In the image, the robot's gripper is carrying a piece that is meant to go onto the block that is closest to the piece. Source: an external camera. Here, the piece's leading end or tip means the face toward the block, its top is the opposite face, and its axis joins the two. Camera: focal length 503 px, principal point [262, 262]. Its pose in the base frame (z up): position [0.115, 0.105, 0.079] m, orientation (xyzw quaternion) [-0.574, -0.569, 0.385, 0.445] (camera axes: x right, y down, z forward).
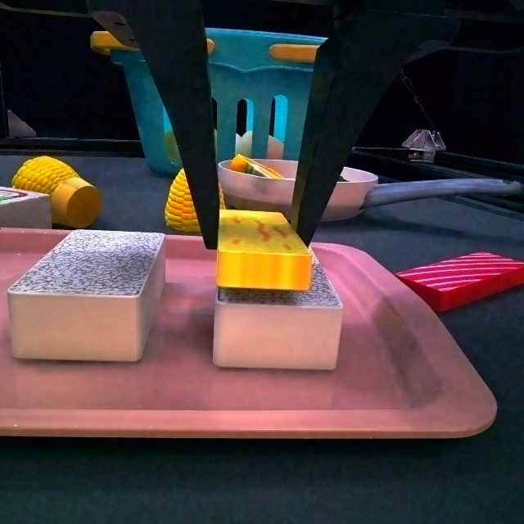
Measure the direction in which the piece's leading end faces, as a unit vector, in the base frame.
[0.07, -0.01, -1.00]

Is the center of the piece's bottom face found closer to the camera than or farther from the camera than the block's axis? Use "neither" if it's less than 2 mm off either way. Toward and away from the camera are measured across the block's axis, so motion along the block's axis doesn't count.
Closer

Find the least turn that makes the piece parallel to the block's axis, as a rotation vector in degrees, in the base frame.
[1, 4, 0]

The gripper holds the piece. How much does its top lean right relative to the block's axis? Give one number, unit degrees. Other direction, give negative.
0

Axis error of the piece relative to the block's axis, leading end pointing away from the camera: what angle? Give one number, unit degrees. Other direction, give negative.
-4

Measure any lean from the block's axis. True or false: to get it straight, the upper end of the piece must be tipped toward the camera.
True

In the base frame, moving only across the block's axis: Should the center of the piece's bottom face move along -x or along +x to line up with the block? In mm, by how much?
2 mm -x

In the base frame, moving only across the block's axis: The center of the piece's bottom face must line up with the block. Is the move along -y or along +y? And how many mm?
6 mm +y

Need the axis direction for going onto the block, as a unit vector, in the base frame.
[0.00, 0.00, -1.00]

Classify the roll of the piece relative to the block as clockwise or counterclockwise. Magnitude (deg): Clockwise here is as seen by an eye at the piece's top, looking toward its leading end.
1° counterclockwise

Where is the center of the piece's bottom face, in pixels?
[254, 257]

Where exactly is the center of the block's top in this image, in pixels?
[271, 265]

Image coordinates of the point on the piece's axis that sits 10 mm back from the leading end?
[256, 228]

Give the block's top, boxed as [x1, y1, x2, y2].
[214, 235, 346, 307]

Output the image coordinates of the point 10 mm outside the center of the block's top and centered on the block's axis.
[273, 237]

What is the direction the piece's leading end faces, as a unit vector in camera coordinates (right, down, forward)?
[-0.07, 0.97, 0.24]

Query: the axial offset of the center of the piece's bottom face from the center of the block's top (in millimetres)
3

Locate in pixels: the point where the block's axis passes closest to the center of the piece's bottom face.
[272, 256]

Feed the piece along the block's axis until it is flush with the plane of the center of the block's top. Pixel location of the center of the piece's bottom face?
[254, 266]

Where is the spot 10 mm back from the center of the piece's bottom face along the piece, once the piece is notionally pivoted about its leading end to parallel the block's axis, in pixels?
[256, 229]

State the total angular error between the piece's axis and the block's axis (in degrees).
4
